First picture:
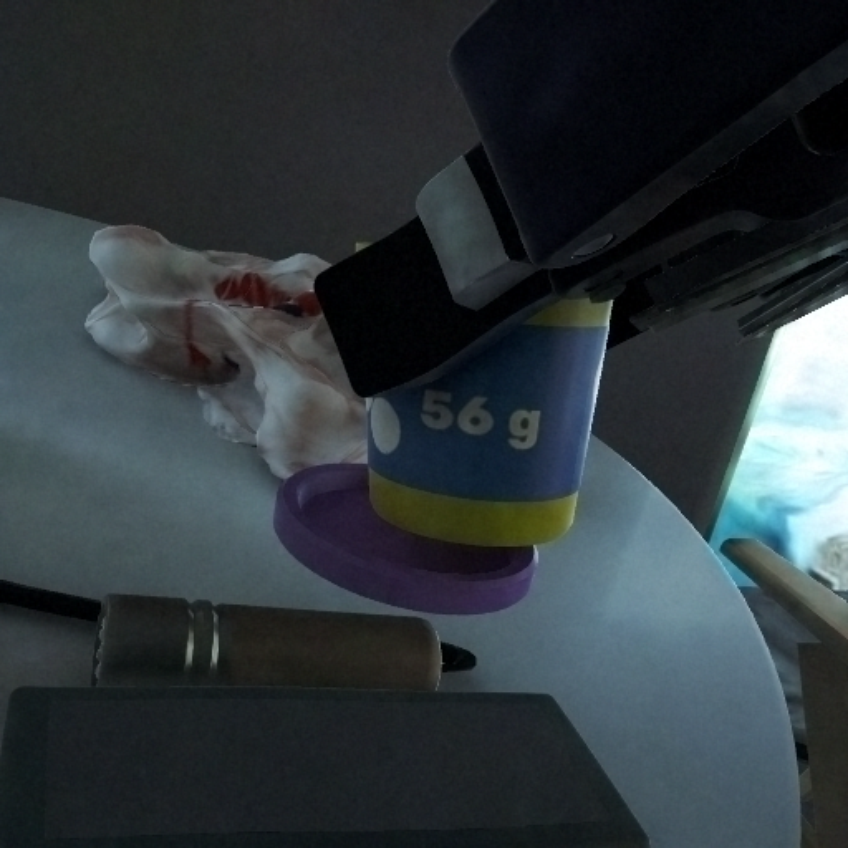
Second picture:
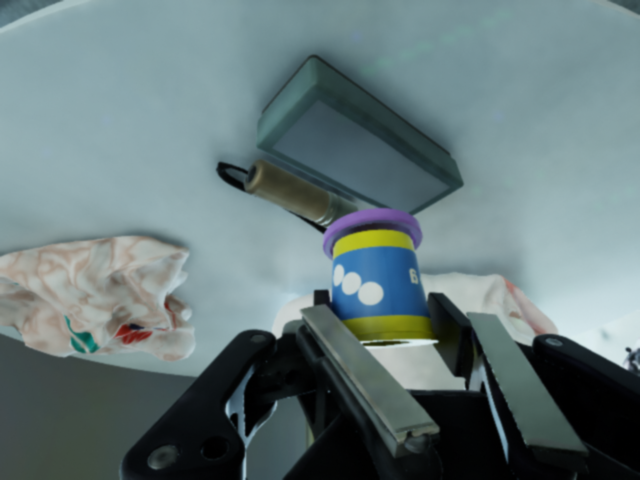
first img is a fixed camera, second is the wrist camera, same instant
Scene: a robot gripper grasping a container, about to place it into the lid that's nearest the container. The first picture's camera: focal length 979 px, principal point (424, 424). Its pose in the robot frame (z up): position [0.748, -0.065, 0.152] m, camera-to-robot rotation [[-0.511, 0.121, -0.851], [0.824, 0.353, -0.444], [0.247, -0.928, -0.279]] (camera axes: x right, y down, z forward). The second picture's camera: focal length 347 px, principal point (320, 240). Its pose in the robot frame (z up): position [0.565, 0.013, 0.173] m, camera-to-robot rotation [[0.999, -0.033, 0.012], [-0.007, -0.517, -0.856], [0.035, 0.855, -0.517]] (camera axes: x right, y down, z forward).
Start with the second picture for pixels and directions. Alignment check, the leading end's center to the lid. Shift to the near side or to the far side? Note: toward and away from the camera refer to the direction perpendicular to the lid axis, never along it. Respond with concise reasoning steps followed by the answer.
The second picture: leading end at (372, 244), lid at (372, 246)
The first picture: leading end at (469, 513), lid at (411, 516)
Let g be the gap along the axis, d the offset away from the second picture's camera, and s the offset to the right in the second picture
s ≈ 0.1 mm
In the second picture it looks -1.1 mm out along the axis: 0.87 g + 0.49 d = -1.1
In the first picture it looks 10.3 mm across the axis (right is positive): -0.96 d - 0.28 s = 10.3
Solving: g = 4.8 mm, d = -10.8 mm
Answer: far side
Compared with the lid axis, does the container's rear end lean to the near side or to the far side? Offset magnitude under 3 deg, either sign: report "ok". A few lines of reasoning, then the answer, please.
If it were straight, the container would be seen about 60° from end-on
It's seen about 70° from end-on
Its rear end leans 70 - 60 = 10° to the far side, so its leading end points to the near side
Answer: far side
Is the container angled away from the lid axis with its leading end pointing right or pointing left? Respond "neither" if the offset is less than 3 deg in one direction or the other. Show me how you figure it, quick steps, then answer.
Leading end at (372, 244)
30 mm back along its center line: (377, 305)
If it were straight, that would be at (379, 302)
The difference has a component of 2.3 px left
At about 2.25 px/mm, that's 2.3 / 2.25 = 1.0 mm
Its rear end leans asin(1.0 / 30) = 2° that way, so its leading end points right
Answer: neither
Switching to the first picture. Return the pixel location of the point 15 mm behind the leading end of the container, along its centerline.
(478, 434)
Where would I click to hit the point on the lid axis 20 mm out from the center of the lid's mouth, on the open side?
(437, 418)
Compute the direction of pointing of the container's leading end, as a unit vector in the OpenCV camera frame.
[-0.10, 0.98, 0.20]
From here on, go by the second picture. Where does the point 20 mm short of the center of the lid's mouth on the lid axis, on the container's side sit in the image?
(376, 281)
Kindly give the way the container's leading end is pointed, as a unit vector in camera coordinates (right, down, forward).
[-0.03, -0.93, 0.36]
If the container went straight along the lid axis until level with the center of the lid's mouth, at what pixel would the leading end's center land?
(370, 235)
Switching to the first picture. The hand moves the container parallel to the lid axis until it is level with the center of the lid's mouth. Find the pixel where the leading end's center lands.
(463, 536)
